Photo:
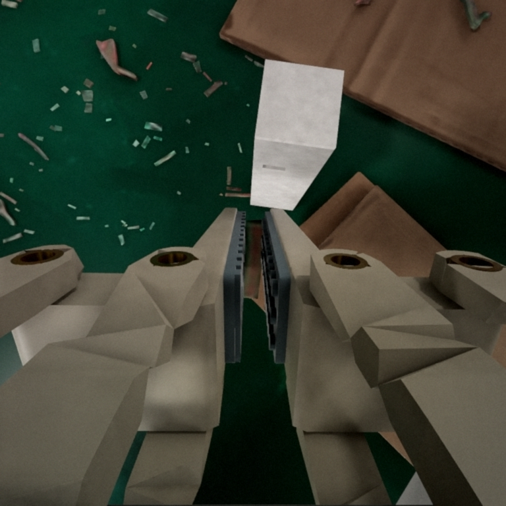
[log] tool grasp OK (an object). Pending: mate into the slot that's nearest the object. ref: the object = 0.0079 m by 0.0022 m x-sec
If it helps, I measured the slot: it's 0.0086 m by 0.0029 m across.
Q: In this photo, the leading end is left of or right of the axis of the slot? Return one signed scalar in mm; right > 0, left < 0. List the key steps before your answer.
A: Leading end at (257, 218), slot at (274, 167)
Gap along the axis ≈ 19.1 mm
Pushed straight in, it lands at (263, 169)
Its miss has a component of 10.1 px left
Scale that way ≈ 2.66 px/mm
Offset = 10.1 / 2.66 = 3.8 mm
=> -3.8
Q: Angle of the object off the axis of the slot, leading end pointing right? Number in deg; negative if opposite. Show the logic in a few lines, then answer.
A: Leading end at (257, 218)
20 mm back along its center line: (251, 271)
If it were straight, that would be at (250, 271)
The difference has a component of 0.9 px right
At about 2.72 px/mm, that's 0.9 / 2.72 = 0.3 mm
Its tail end leans asin(0.3 / 20) = 1° that way, so its leading end points left
=> -1
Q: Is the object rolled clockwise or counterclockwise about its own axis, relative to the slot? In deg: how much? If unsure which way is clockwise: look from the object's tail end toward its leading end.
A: 3° counterclockwise
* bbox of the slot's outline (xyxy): [262, 164, 286, 170]
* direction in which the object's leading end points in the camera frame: [0.11, -0.99, 0.10]
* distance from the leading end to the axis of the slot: 4.9 mm
